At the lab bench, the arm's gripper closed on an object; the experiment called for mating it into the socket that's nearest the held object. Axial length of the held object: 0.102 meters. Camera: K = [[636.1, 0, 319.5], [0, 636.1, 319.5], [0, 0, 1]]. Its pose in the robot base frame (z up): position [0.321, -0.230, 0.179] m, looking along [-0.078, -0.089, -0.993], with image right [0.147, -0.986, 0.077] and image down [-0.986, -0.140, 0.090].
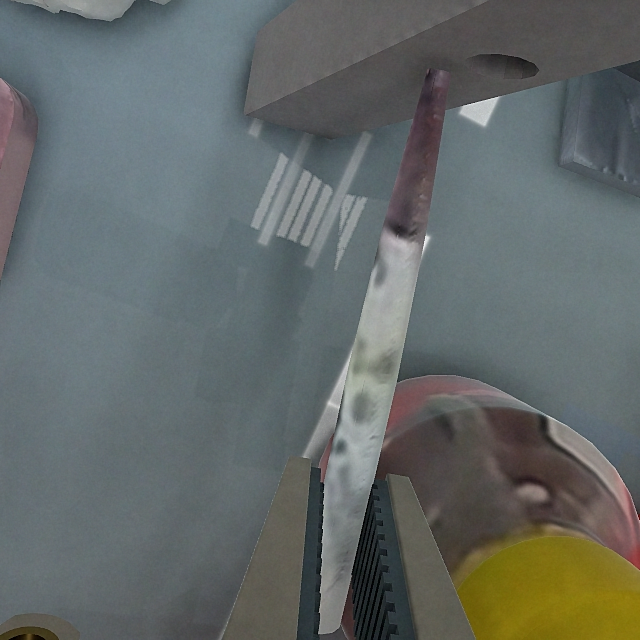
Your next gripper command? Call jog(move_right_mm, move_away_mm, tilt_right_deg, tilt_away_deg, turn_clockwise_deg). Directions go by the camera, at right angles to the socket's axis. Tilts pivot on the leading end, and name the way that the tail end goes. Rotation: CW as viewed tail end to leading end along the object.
jog(9.2, -1.4, 2, -8, 0)

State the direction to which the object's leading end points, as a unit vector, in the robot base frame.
[0.99, -0.03, 0.15]

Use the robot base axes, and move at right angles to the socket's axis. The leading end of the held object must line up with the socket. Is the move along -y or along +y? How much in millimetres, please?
9 mm -y

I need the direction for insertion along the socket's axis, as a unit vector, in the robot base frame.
[1.00, -0.03, 0.00]

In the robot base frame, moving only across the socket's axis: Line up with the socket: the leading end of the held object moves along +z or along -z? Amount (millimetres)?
4 mm +z
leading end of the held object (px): (439, 71)
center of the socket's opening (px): (501, 67)
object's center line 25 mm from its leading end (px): (404, 227)
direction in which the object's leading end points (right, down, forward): [0.19, -0.96, -0.22]
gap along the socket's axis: 1 mm
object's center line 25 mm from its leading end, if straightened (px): (409, 228)
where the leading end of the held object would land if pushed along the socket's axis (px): (440, 62)
